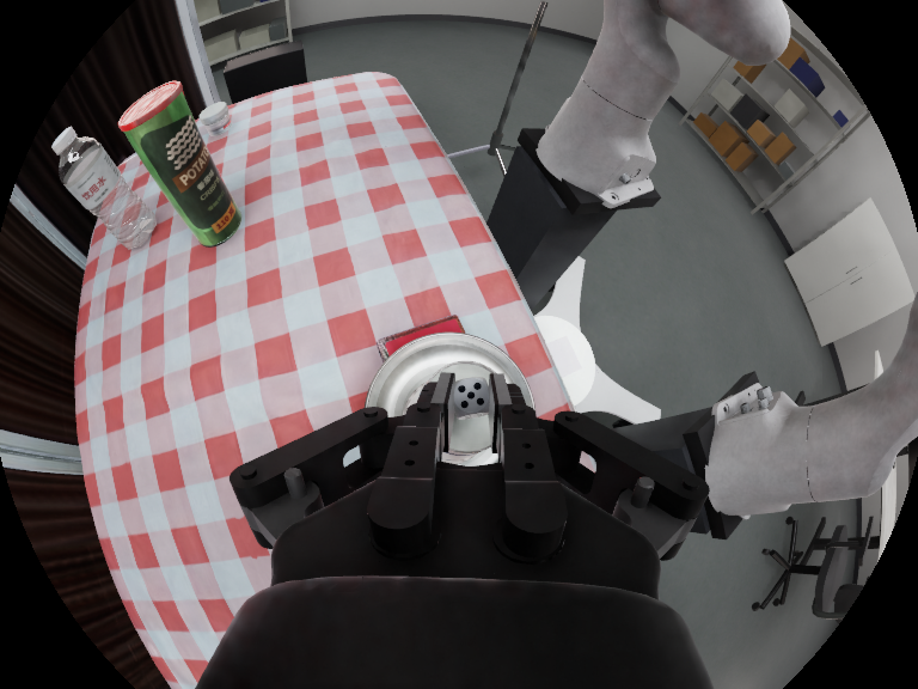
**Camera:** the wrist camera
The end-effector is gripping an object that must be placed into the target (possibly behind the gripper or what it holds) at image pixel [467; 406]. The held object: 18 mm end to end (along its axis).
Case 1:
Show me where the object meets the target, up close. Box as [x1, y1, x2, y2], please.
[380, 340, 570, 530]
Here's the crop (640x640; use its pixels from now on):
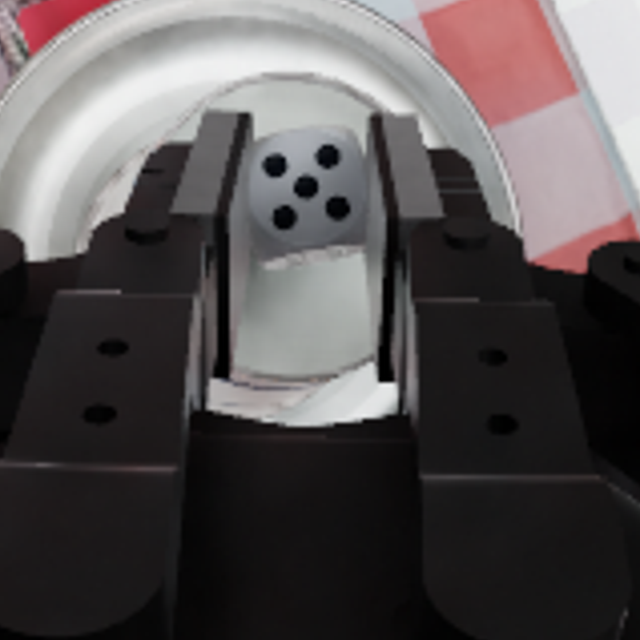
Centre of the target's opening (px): (295, 223)
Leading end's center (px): (307, 208)
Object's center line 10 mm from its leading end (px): (306, 196)
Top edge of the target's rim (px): (294, 76)
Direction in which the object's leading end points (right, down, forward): [0.04, 0.34, 0.94]
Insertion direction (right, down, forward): [-0.17, 0.32, 0.93]
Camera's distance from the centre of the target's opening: 18.2 cm
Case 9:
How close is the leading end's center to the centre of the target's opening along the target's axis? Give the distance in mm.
Can't tell exactly when looking along the axis: roughly 5 to 24 mm. A look from the side would settle it.
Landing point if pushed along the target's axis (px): (290, 221)
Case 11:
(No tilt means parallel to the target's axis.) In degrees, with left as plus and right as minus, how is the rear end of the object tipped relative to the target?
+12°
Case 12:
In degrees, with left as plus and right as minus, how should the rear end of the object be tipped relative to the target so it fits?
-12°
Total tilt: 12°
